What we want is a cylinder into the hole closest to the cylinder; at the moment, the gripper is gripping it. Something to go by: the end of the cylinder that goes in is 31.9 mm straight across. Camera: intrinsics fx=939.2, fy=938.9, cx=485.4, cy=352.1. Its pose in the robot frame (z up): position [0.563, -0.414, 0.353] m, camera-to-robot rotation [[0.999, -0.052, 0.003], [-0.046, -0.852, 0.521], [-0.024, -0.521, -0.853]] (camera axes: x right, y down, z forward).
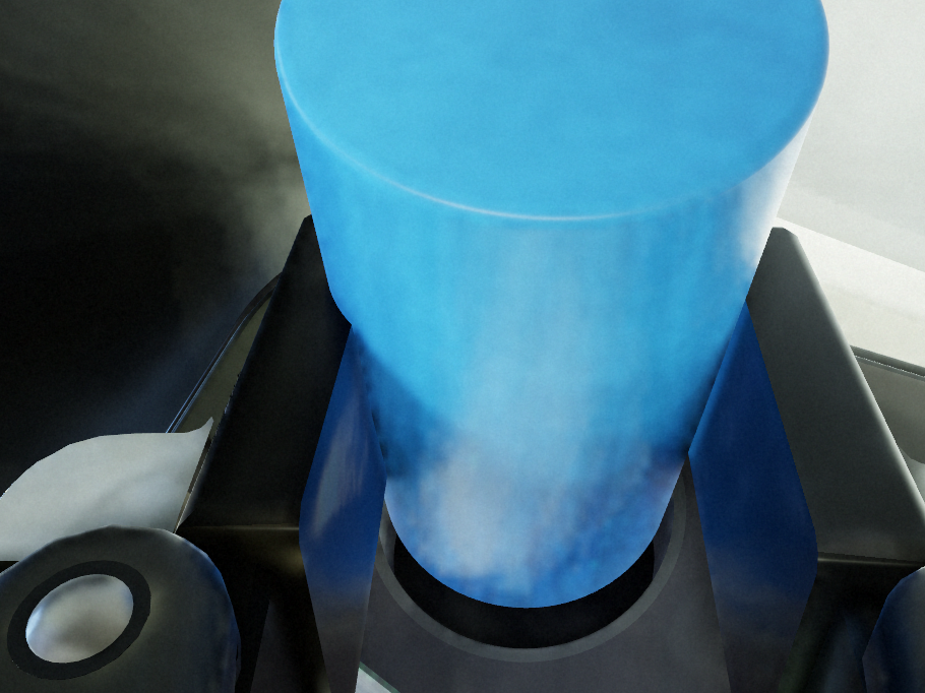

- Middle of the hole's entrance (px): (525, 498)
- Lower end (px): (525, 469)
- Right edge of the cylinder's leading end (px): (669, 475)
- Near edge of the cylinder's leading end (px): (521, 611)
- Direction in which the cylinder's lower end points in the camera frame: [0.01, 0.53, 0.85]
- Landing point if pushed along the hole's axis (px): (525, 481)

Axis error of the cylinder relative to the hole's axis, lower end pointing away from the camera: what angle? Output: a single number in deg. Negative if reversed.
-1

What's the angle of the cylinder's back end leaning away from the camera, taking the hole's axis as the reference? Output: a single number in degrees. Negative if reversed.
1

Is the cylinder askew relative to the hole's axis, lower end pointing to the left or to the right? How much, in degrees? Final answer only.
Left, 1°

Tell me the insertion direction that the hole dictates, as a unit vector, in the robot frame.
[0.00, 0.00, -1.00]

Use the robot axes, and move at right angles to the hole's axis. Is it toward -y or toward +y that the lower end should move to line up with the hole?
-y

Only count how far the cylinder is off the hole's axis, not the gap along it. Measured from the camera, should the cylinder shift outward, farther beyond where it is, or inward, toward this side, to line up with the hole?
Inward

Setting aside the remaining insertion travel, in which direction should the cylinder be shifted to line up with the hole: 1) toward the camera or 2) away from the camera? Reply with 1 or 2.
1

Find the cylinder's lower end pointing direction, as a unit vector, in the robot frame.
[-0.01, -0.01, -1.00]
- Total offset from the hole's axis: 2.0 mm
